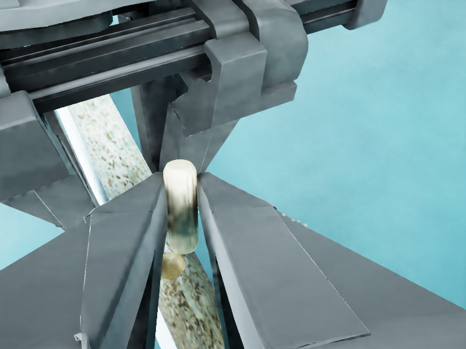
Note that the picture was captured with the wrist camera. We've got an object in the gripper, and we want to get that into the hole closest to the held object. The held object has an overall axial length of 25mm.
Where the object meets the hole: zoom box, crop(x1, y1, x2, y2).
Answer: crop(120, 110, 300, 290)
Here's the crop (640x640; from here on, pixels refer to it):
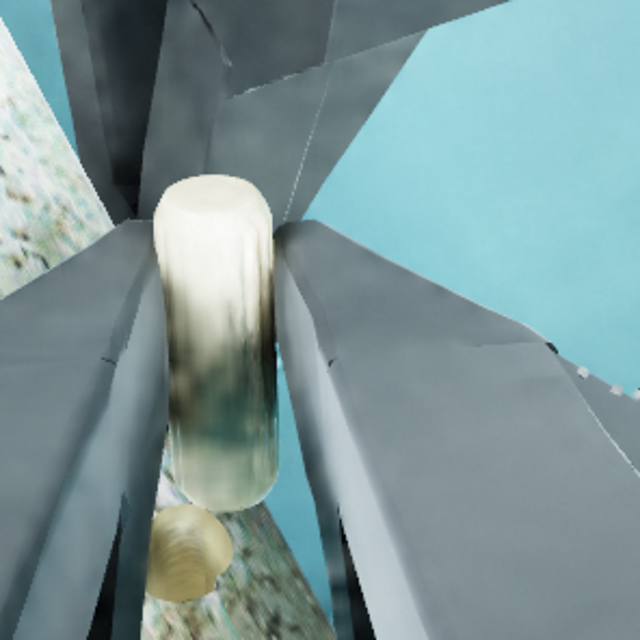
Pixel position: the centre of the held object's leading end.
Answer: (227, 489)
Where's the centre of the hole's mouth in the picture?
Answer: (182, 552)
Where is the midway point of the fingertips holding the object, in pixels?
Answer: (221, 242)
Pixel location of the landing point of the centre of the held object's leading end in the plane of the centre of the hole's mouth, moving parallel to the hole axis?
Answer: (229, 542)
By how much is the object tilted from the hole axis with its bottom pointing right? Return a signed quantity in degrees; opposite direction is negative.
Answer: 0
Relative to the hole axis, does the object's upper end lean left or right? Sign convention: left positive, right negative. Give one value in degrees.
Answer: 0
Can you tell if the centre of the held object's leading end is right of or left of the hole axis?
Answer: Right
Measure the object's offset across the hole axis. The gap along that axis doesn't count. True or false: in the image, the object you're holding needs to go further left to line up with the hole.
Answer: True
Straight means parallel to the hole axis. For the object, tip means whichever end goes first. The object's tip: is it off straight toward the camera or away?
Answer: Toward, by 25°.
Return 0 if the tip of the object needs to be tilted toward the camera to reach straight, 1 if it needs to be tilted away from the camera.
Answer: 1
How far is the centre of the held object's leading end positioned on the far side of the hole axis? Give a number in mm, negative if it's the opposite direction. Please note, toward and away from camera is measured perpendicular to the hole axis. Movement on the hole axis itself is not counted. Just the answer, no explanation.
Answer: 0
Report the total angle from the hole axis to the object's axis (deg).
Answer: 25 deg
